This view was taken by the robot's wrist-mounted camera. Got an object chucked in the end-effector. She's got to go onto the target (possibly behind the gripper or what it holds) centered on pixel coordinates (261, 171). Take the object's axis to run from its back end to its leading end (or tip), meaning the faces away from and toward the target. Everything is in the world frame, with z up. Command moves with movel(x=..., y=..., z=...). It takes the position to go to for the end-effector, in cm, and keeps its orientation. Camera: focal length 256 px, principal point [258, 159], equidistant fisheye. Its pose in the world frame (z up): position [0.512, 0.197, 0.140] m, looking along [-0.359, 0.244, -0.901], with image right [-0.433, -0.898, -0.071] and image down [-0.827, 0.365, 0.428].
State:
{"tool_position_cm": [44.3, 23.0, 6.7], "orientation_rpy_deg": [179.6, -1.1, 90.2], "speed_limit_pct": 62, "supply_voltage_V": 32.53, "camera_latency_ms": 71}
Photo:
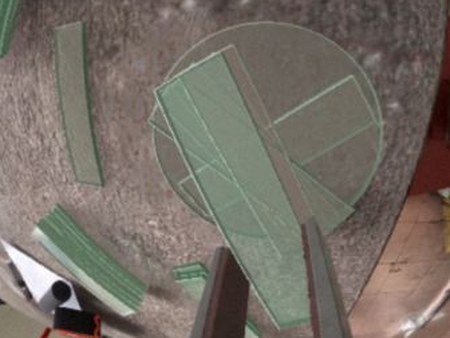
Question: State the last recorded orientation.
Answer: [179.6, -1.1, 90.2]

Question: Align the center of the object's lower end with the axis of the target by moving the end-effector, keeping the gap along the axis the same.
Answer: movel(x=44.5, y=22.9, z=6.7)

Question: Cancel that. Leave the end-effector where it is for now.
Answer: movel(x=44.3, y=23.0, z=6.7)
